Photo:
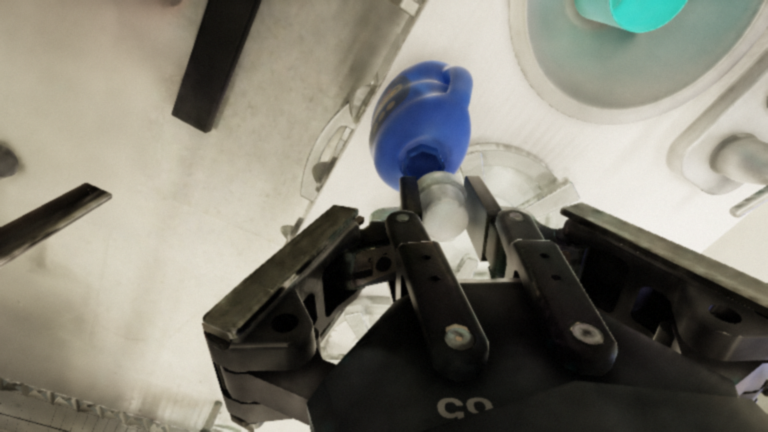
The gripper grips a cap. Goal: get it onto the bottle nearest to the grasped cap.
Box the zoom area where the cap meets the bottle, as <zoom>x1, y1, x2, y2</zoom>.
<zoom>380, 110, 520, 250</zoom>
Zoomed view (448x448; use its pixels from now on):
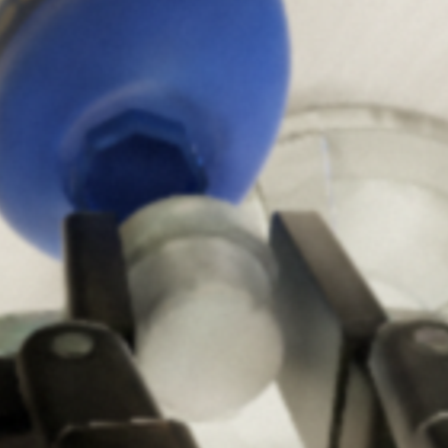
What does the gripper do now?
Tilt the cap's tail end 2 degrees left and 3 degrees to the near side, pivoting on its leading end. Shift the cap 4 mm left and 12 mm to the near side. Then slide it straight on.
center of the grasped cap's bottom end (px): (184, 270)
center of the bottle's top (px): (139, 189)
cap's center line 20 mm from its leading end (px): (207, 343)
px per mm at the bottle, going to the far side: 6.5
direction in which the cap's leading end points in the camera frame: [-0.02, -0.52, 0.85]
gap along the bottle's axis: 5 mm
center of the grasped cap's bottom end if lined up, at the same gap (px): (141, 201)
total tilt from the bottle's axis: 4 degrees
